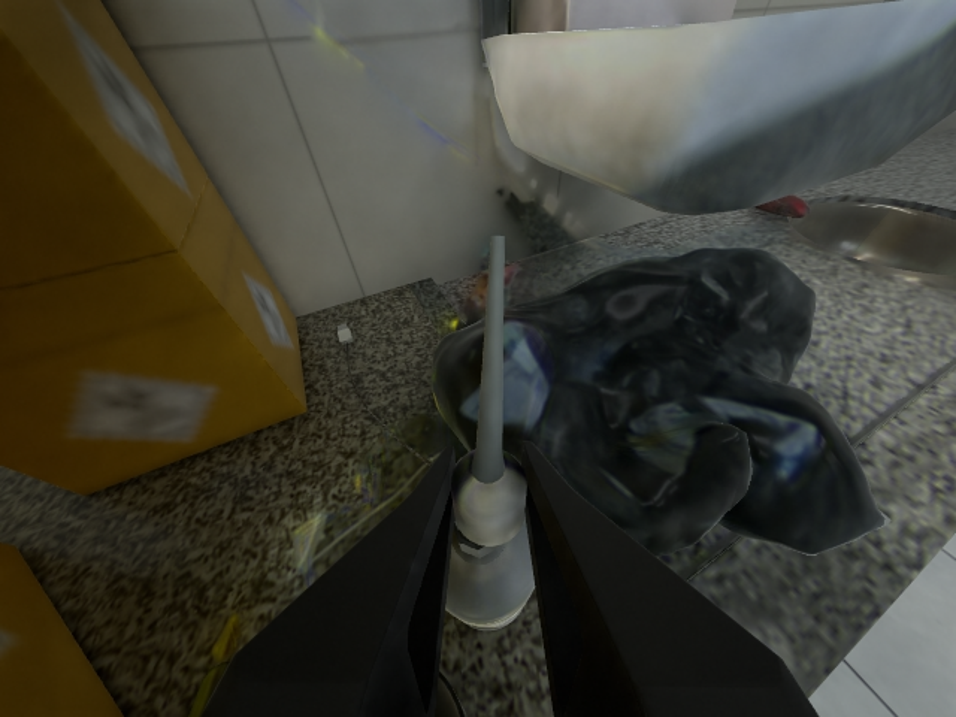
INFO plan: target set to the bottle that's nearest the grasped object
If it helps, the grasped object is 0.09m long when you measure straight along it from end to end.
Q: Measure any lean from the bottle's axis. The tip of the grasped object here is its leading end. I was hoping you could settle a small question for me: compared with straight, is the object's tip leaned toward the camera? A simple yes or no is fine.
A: Yes
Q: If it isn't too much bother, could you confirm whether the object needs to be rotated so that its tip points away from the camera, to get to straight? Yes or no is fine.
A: Yes
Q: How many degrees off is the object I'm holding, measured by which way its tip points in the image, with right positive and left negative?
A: -1.7°
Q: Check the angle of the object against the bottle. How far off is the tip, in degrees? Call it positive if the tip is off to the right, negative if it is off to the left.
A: -1.7°
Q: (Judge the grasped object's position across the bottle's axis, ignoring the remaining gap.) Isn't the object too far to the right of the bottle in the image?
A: Yes
